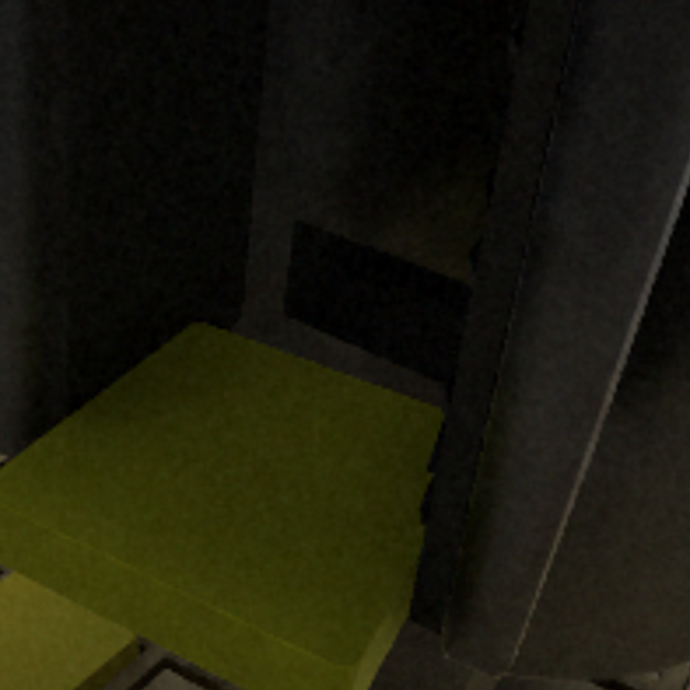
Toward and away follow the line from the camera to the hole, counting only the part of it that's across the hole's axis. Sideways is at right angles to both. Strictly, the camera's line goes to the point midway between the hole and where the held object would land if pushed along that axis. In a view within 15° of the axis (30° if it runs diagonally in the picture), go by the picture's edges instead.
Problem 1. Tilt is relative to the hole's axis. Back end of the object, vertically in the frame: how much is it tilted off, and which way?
8°, down
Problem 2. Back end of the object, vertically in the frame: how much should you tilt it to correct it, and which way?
8°, up
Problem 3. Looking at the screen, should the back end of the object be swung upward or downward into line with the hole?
upward
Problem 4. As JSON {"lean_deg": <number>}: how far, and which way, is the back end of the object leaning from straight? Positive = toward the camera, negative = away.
{"lean_deg": 4}
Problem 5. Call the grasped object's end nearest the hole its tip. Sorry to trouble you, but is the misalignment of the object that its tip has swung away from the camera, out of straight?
Yes
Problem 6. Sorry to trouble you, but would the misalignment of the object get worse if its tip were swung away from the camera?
Yes
